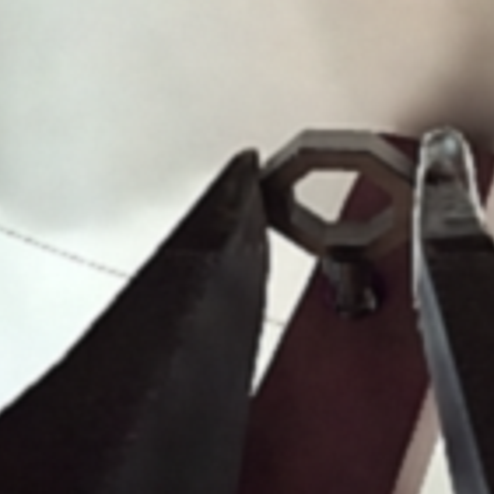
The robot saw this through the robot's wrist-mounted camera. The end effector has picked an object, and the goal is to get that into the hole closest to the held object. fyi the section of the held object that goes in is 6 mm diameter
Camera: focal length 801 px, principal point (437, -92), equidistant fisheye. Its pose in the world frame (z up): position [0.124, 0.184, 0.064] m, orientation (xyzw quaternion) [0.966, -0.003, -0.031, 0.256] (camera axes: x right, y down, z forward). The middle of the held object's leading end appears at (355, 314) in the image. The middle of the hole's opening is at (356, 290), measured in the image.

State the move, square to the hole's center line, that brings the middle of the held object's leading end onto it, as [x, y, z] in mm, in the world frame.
[-1.3, 0.0, -7.3]
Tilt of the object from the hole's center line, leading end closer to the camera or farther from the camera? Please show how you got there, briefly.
Leading end at (355, 314)
30 mm back along its center line: (339, 176)
If it were straight, that would be at (334, 195)
The difference has a component of 18.4 px farther from the camera
At about 5.68 px/mm, that's 18.4 / 5.68 = 3.2 mm
Its rear end leans asin(3.2 / 30) = 6° that way, so its leading end points closer to the camera
Final answer: closer
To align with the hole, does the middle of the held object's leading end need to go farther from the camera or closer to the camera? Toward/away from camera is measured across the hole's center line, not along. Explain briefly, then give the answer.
Leading end at (355, 314), hole at (356, 290)
Gap along the axis ≈ 4.1 mm
Pushed straight in, it lands at (358, 327)
Its miss has a component of 37.0 px closer to the camera
Scale that way ≈ 5.03 px/mm
Offset = 37.0 / 5.03 = 7.4 mm
Final answer: farther
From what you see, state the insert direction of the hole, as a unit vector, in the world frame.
[0.00, -1.00, 0.00]
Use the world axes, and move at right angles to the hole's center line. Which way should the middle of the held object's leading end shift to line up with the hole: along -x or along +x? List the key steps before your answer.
Move right ≈ 0.8 mm, along [0.96, 0.00, -0.27]
Move farther from the camera ≈ 7.3 mm, along [-0.27, 0.00, -0.96]
x: 0.8 × 0.96 + 7.3 × -0.27 = -1.2 mm
Final answer: -x
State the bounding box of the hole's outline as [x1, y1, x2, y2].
[325, 265, 386, 315]
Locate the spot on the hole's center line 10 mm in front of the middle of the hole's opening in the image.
(350, 256)
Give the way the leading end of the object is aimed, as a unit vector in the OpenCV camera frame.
[0.01, 0.92, 0.39]
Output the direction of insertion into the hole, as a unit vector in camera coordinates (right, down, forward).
[0.02, 0.87, 0.49]
